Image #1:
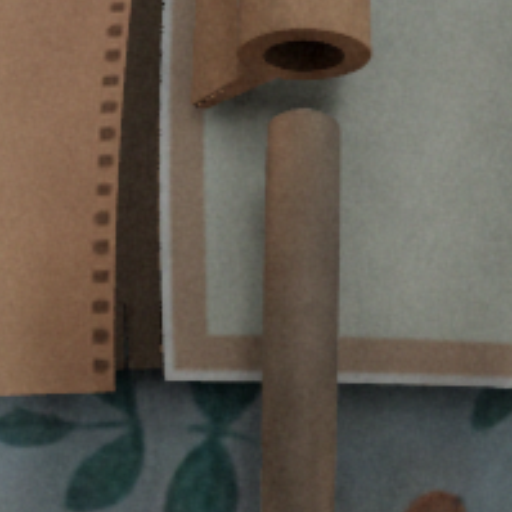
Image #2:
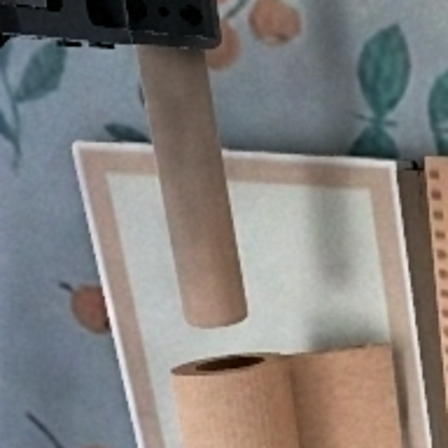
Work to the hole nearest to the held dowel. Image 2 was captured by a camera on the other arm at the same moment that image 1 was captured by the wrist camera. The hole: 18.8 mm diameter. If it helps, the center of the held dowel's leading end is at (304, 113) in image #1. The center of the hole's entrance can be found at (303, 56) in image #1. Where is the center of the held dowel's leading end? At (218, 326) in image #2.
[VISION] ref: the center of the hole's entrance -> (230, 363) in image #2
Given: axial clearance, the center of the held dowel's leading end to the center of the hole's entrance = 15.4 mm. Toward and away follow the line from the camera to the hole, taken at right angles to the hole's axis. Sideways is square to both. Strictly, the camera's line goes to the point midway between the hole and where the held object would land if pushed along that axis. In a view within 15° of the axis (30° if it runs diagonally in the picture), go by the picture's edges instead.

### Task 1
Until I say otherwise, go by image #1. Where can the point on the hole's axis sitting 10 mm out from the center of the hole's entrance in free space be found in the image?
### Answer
(303, 94)
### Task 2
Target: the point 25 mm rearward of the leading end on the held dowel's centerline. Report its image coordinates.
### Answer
(302, 218)
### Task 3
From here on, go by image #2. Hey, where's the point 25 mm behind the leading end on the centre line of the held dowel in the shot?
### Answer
(207, 263)
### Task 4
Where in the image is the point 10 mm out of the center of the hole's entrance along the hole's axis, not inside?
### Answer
(227, 338)
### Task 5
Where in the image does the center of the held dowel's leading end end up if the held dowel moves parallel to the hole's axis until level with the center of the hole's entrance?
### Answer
(224, 365)
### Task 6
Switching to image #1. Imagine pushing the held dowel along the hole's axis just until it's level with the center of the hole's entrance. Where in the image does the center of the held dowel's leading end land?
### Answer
(304, 53)
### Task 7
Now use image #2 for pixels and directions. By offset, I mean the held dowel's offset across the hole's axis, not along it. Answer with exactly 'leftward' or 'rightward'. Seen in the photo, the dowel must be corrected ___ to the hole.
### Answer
rightward
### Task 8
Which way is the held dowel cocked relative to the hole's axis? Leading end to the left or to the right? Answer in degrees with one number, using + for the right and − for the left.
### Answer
+0.7
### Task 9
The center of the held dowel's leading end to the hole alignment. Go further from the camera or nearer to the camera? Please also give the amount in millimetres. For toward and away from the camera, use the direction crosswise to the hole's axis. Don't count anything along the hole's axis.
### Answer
further, 1.2 mm
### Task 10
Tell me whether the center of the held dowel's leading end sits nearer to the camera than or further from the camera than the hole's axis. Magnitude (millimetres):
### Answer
nearer, 1.2 mm
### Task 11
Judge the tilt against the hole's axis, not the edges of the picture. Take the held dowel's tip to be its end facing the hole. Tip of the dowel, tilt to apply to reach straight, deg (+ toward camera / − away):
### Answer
1.6°
